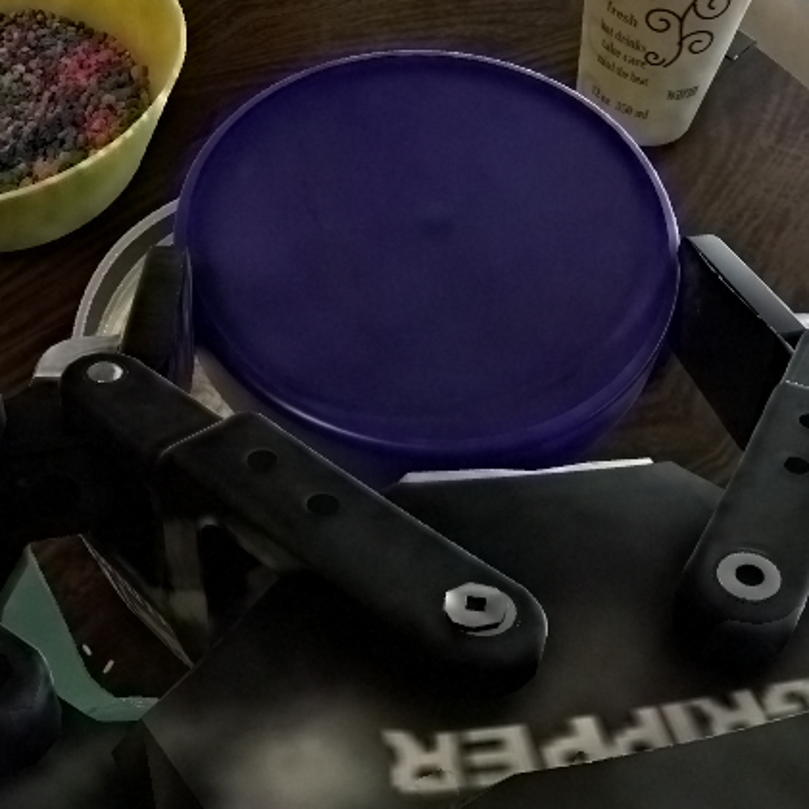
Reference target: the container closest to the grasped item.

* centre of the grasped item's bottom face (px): x=428, y=267
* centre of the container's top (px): x=283, y=330
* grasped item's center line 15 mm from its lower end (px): x=434, y=218
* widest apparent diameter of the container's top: 432 px
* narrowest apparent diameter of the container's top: 364 px
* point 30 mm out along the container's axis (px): x=277, y=237
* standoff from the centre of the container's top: 15.1 mm
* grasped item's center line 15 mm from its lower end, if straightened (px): x=434, y=217
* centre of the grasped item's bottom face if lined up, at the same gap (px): x=280, y=286
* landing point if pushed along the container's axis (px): x=421, y=312
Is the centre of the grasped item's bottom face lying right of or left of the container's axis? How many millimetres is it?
right, 27.9 mm
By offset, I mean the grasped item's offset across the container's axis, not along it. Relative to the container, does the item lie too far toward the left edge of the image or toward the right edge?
It lies too far toward the right edge.
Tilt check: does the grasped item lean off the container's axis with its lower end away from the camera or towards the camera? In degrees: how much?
away, 1.1°
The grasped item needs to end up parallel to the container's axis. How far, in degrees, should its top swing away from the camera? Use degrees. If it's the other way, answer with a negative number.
1.1
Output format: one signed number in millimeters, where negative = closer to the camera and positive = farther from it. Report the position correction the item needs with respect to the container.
-5.7
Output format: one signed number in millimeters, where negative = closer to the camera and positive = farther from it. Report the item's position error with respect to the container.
5.7
